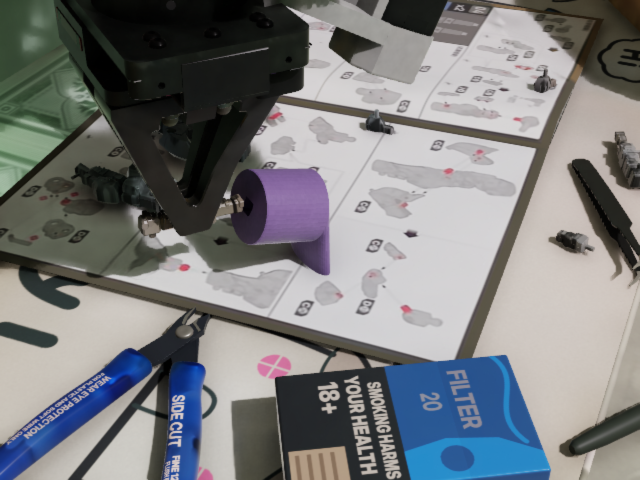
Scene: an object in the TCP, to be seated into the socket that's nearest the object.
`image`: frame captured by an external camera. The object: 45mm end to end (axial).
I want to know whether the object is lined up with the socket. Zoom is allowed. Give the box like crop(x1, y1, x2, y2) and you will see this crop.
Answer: crop(190, 160, 290, 260)
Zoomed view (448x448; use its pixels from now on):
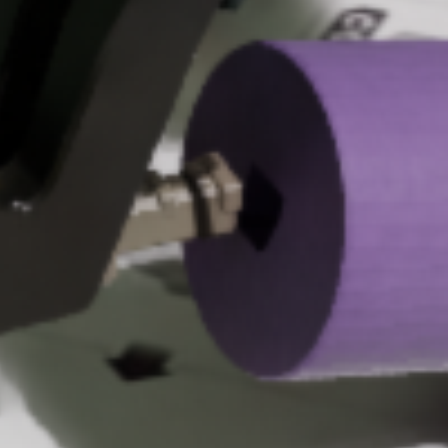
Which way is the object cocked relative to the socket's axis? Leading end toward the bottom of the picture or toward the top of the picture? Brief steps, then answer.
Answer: Leading end at [229, 195]
10 mm back along its center line: [132, 216]
If it were straight, that would be at [137, 198]
The difference has a component of 18.0 px toward the bottom of the picture
At about 10.6 px/mm, that's 18.0 / 10.6 = 1.7 mm
Its tail end leans asin(1.7 / 10) = 10° that way, so its leading end points toward the top of the picture
Answer: Up
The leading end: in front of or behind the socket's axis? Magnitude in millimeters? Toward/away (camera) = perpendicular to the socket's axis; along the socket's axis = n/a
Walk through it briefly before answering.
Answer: Leading end at [229, 195], socket at [259, 211]
Gap along the axis ≈ 2.1 mm
Pushed straight in, it lands at [248, 194]
Its miss has a component of 9.9 px away from the viewer
Scale that way ≈ 5.22 px/mm
Offset = 9.9 / 5.22 = 1.9 mm
Answer: Behind, 1.9 mm
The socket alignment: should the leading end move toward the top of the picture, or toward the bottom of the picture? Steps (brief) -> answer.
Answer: Leading end at [229, 195], socket at [259, 211]
Gap along the axis ≈ 2.1 mm
Pushed straight in, it lands at [248, 194]
Its miss has a component of 16.9 px toward the top of the picture
Scale that way ≈ 10.47 px/mm
Offset = 16.9 / 10.47 = 1.6 mm
Answer: Down
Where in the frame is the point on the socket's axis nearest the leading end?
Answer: [240, 211]
